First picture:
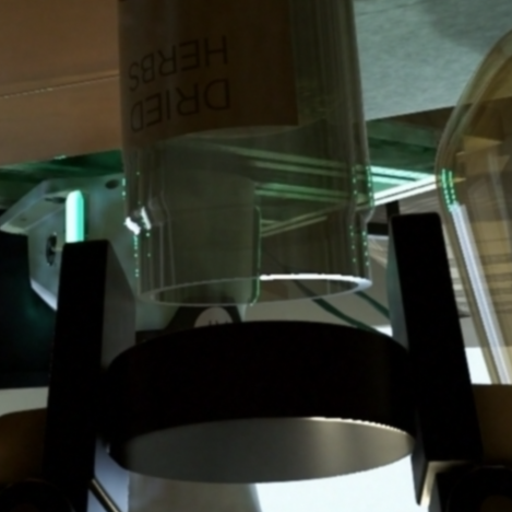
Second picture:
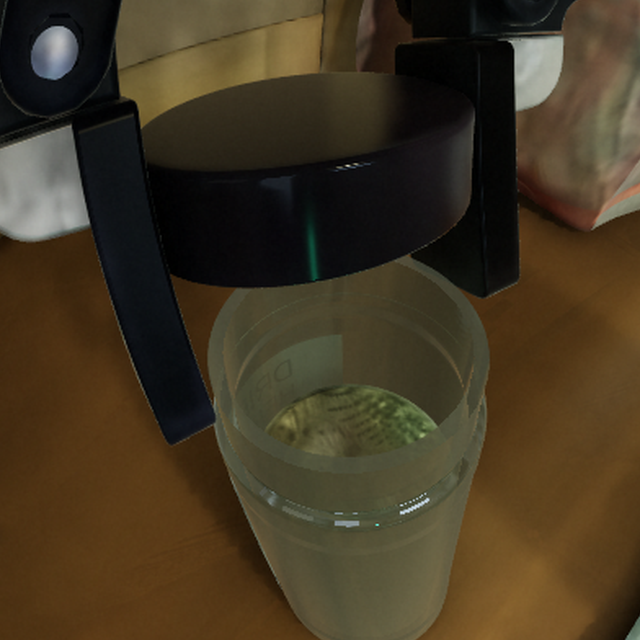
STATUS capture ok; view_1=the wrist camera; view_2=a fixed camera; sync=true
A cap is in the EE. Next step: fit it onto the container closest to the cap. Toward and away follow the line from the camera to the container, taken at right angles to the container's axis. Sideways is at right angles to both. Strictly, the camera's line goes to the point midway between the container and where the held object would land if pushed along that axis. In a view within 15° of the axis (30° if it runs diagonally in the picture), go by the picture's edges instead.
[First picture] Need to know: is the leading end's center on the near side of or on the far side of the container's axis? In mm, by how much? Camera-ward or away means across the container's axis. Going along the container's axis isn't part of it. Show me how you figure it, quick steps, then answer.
The first picture: leading end at x=258, y=371, container at x=254, y=292
The second picture: leading end at x=305, y=199, container at x=348, y=341
Let g be the gap along the axis, d the offset away from the first picture's camera, and s the offset to the right in the first picture
s ≈ -0.2 mm
In the first picture it looks 11.4 mm out along the axis: 0.99 g + 0.11 d = 11.4
In the second picture it looks 18.1 mm out along the axis: 0.66 g - 0.68 d + 0.34 s = 18.1
Solving: g = 13.1 mm, d = -14.0 mm
So: 14.0 mm to the near side
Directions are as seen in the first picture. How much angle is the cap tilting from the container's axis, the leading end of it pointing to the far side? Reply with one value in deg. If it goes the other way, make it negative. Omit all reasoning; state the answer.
15
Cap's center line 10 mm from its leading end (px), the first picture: x=262, y=440
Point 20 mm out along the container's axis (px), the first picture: x=262, y=417
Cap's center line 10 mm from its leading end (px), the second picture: x=300, y=124
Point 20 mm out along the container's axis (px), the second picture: x=352, y=218
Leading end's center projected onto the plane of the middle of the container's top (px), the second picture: x=306, y=274
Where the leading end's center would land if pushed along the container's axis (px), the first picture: x=252, y=281
